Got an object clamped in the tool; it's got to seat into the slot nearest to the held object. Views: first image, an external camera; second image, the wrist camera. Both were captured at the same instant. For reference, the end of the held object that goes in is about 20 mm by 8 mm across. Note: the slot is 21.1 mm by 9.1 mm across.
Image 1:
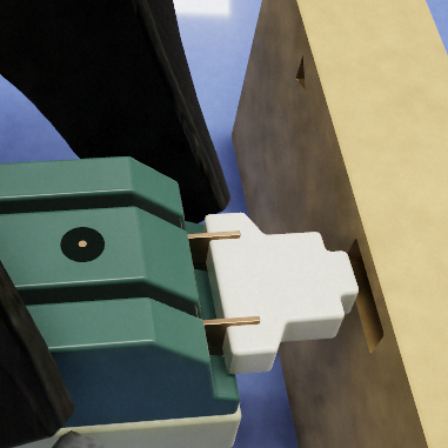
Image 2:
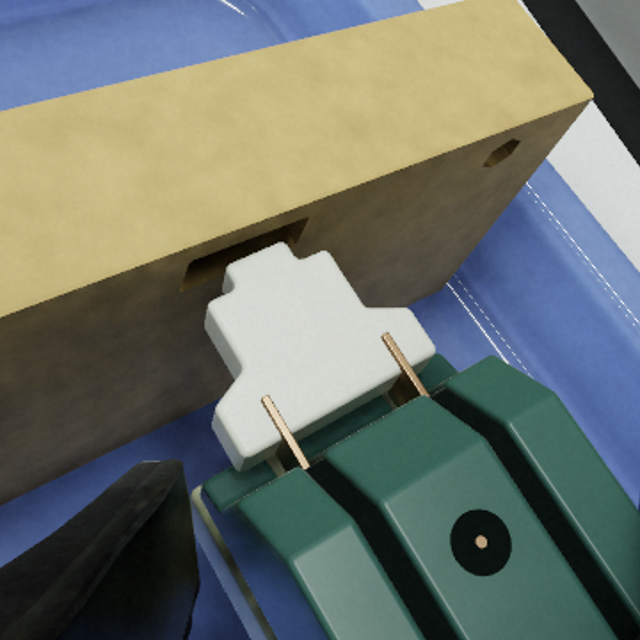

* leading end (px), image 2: (251, 263)

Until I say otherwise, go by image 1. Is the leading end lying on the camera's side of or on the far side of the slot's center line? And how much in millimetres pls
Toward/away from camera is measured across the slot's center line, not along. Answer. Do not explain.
1.9 mm to the camera's side

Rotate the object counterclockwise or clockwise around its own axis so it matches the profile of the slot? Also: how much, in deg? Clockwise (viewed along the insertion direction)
7° clockwise
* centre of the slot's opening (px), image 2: (245, 253)
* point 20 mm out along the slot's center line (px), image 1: (262, 304)
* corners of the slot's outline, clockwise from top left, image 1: (356, 236), (384, 335), (370, 354), (344, 260)
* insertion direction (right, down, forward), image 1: [0.99, -0.08, 0.09]
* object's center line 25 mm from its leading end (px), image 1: (220, 291)
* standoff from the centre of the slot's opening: 3.2 mm

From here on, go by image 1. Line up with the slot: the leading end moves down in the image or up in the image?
down

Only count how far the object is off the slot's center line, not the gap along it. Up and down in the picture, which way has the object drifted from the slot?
Up
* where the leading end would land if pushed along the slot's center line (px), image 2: (240, 247)
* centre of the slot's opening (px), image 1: (363, 295)
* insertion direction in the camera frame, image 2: [-0.56, -0.78, 0.28]
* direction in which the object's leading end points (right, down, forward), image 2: [-0.55, -0.79, 0.29]
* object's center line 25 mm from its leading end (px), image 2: (338, 405)
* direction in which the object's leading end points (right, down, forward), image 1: [0.99, -0.06, 0.08]

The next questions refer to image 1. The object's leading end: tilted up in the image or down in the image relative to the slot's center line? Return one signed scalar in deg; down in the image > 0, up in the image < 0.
1
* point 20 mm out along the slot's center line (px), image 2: (314, 360)
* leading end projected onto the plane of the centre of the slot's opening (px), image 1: (365, 280)
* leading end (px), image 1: (349, 282)
